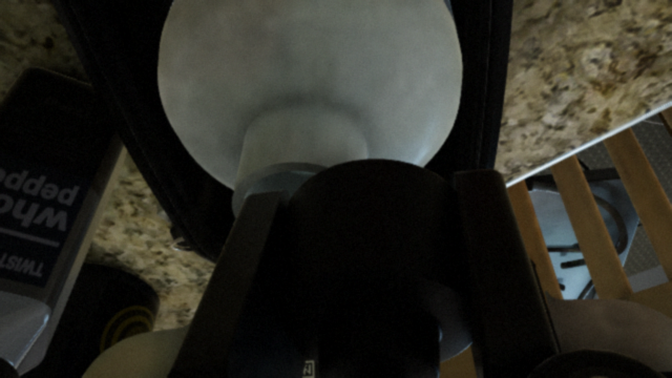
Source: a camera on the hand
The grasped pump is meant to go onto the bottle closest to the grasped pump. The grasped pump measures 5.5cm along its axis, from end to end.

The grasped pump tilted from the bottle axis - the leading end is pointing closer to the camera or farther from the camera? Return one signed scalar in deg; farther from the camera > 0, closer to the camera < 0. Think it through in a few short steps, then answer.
Leading end at (374, 220)
20 mm back along its center line: (376, 335)
If it were straight, that would be at (377, 337)
The difference has a component of 1.2 px closer to the camera
At about 3.61 px/mm, that's 1.2 / 3.61 = 0.3 mm
Its back end leans asin(0.3 / 20) = 1° that way, so its leading end points farther from the camera
Answer: 1

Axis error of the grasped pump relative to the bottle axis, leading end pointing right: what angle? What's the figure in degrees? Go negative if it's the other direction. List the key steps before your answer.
Leading end at (374, 220)
20 mm back along its center line: (376, 335)
If it were straight, that would be at (377, 337)
The difference has a component of 0.9 px left
At about 7.53 px/mm, that's 0.9 / 7.53 = 0.1 mm
Its back end leans asin(0.1 / 20) = 0° that way
Answer: 0

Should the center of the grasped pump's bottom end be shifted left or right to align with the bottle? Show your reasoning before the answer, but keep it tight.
Leading end at (374, 220), bottle at (299, 211)
Gap along the axis ≈ 7.3 mm
Pushed straight on, it lands at (373, 186)
Its miss has a component of 72.3 px right
Scale that way ≈ 5.81 px/mm
Offset = 72.3 / 5.81 = 12.4 mm
Answer: left

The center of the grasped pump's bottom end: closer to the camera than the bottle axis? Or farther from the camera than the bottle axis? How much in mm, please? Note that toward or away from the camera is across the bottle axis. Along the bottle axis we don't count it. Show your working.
Leading end at (374, 220), bottle at (299, 211)
Gap along the axis ≈ 7.3 mm
Pushed straight on, it lands at (373, 186)
Its miss has a component of 27.2 px closer to the camera
Scale that way ≈ 3.84 px/mm
Offset = 27.2 / 3.84 = 7.1 mm
Answer: closer, 7.1 mm

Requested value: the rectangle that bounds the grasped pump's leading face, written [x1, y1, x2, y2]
[286, 156, 463, 270]

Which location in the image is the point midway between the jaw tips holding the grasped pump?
(378, 235)

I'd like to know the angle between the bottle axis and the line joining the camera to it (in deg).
50°
